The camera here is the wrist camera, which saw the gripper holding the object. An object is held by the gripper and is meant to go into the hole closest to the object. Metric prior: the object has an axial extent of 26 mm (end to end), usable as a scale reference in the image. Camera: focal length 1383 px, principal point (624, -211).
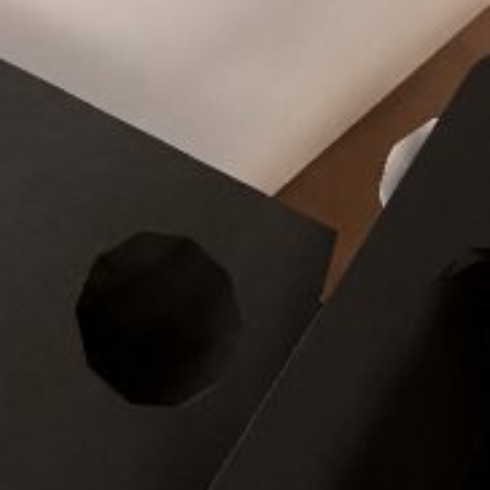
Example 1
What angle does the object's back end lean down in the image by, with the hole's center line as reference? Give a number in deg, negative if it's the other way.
1

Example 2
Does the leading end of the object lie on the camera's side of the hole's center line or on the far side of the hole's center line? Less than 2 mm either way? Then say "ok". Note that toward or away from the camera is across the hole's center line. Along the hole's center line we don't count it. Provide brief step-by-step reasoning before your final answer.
Leading end at (405, 200), hole at (162, 317)
Gap along the axis ≈ 16.1 mm
Pushed straight in, it lands at (263, 289)
Its miss has a component of 102.2 px away from the camera
Scale that way ≈ 13.98 px/mm
Offset = 102.2 / 13.98 = 7.3 mm
Answer: far side
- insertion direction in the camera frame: [-0.67, 0.52, 0.52]
